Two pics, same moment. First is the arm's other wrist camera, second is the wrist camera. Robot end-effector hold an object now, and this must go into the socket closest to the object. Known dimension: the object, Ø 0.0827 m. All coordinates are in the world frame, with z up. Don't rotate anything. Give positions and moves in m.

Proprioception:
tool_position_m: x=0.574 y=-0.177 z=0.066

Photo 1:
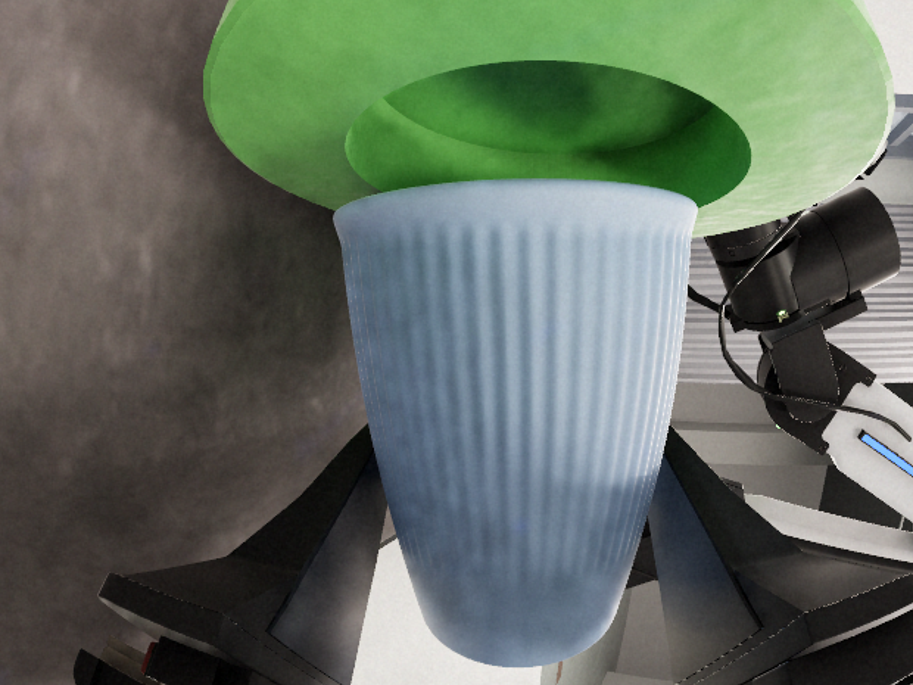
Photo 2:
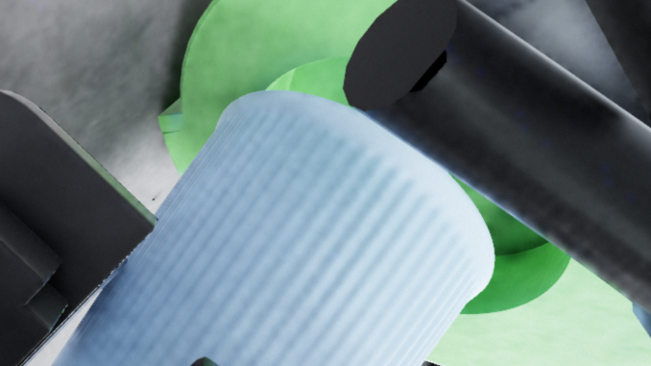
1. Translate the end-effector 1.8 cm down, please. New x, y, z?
x=0.574 y=-0.177 z=0.048
